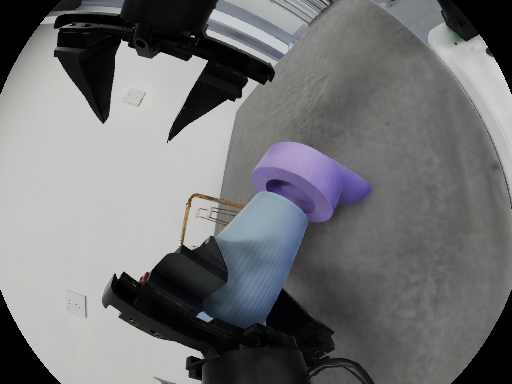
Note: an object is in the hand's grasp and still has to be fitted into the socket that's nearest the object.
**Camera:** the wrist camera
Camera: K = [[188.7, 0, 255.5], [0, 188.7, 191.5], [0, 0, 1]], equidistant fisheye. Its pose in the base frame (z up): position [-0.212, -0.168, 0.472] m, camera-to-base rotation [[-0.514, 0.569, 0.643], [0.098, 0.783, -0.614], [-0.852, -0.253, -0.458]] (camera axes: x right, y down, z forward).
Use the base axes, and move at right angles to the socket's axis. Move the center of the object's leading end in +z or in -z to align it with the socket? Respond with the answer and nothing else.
-z
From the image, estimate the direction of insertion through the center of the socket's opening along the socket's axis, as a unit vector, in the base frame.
[-0.48, -0.78, -0.41]
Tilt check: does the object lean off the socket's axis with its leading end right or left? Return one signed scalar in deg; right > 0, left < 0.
1
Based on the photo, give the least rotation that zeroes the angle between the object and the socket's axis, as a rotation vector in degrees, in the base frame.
[-2, 2, -1]
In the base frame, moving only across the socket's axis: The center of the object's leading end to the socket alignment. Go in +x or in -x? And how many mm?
Can't tell exactly from this view: probably between 11 mm +x and 23 mm +x. I'd look again from closer, or from another side.
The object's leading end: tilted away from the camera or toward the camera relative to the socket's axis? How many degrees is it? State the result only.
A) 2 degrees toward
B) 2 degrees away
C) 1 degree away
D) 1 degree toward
B
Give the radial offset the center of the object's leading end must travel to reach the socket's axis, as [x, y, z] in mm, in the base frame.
[17.0, -4.9, -10.7]
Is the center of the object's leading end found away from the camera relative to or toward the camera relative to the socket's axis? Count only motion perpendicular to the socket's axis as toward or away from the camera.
Toward
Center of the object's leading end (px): (281, 210)
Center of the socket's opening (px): (289, 197)
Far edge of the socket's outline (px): (284, 206)
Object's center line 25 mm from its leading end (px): (268, 231)
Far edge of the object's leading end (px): (276, 218)
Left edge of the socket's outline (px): (265, 184)
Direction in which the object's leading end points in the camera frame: [0.53, -0.75, 0.39]
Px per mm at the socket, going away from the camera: 0.4
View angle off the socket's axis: 65 degrees
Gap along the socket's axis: 25 mm
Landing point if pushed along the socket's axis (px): (293, 190)
